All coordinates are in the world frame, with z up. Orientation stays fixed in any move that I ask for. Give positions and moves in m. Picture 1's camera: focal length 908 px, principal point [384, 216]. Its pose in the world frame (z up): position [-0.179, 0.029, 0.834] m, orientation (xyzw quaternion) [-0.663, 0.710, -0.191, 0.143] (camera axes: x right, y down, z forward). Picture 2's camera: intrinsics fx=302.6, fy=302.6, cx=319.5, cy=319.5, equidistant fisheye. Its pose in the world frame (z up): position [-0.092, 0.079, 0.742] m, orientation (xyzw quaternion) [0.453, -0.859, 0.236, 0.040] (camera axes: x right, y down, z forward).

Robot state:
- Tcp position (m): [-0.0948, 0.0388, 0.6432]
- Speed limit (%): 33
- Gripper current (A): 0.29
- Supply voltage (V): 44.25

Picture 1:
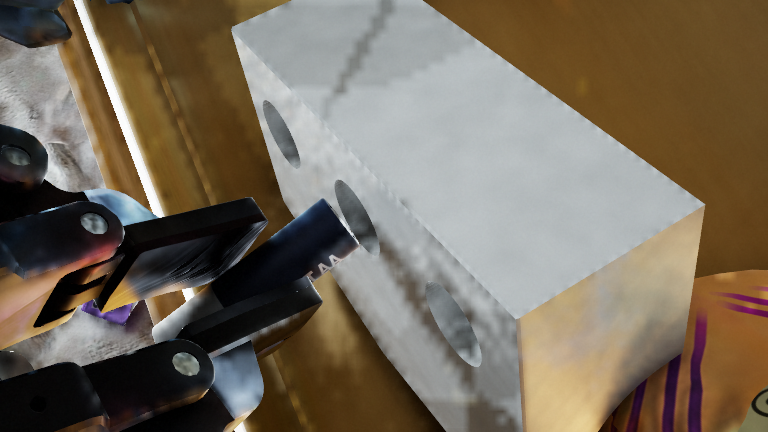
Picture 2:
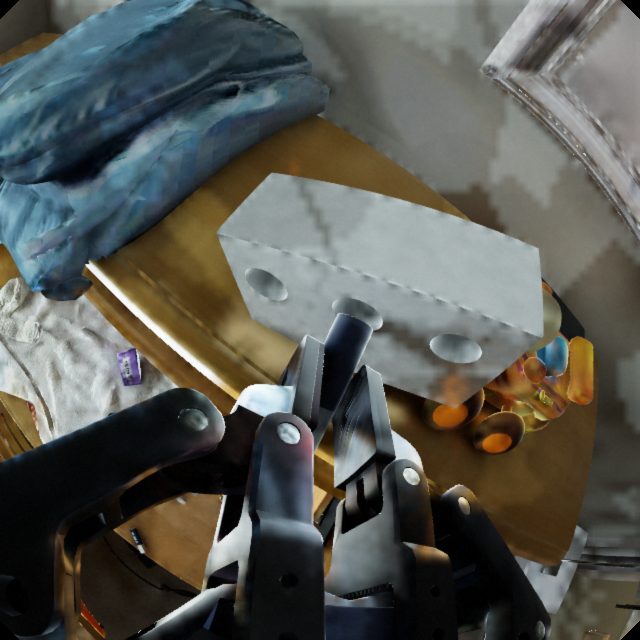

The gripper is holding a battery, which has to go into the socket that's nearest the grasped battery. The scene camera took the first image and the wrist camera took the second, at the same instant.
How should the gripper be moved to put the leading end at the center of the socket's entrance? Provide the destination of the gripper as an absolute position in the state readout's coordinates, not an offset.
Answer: [-0.0930, 0.0355, 0.6409]
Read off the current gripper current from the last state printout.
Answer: 0.29 A
